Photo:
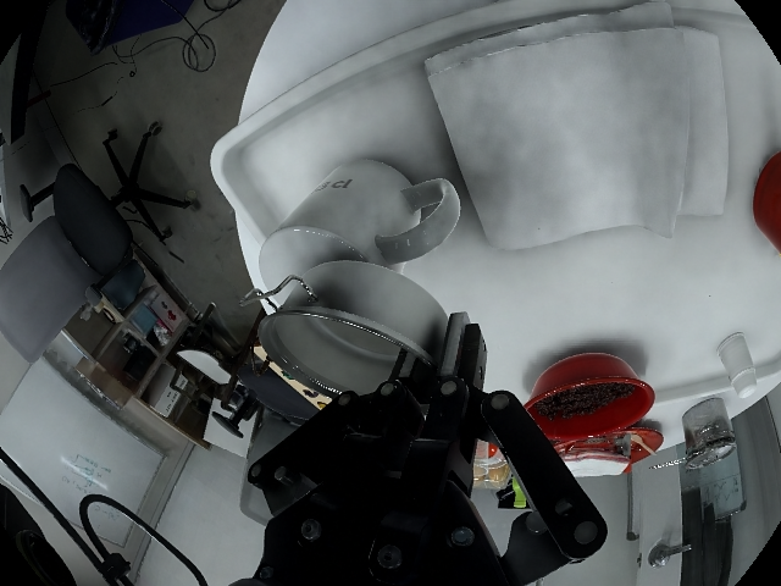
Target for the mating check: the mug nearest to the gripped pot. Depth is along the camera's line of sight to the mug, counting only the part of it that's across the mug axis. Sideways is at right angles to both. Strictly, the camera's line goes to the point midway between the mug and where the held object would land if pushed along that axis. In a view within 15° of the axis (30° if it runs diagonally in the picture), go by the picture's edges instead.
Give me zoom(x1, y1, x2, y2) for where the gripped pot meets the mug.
zoom(150, 80, 590, 520)
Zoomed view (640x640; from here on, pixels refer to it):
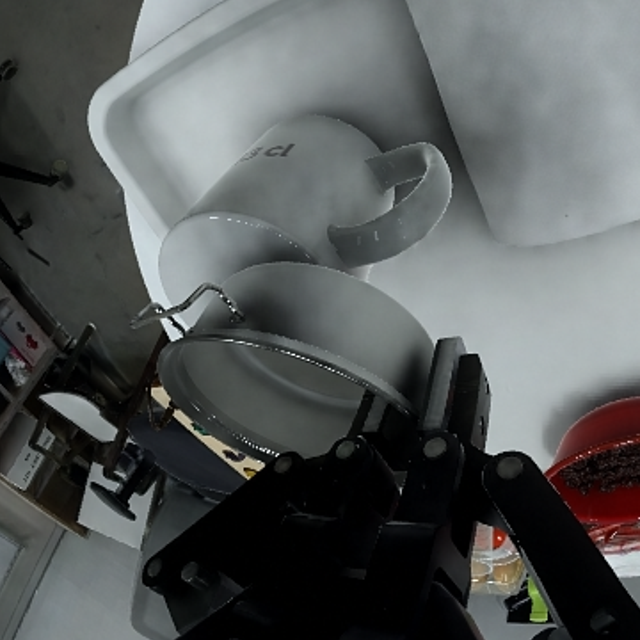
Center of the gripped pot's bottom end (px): [324, 342]
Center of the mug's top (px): [246, 304]
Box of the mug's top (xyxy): [157, 215, 346, 371]
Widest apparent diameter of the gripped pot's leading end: 223 px
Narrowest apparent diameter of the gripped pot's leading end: 126 px
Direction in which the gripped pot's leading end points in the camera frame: [0.27, -0.74, 0.62]
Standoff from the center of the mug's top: 0.0036 m
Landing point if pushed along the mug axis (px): [327, 336]
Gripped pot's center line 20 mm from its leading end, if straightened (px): [308, 384]

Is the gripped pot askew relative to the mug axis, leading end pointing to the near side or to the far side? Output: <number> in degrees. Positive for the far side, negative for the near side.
-5

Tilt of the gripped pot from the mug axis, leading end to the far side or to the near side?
Near side
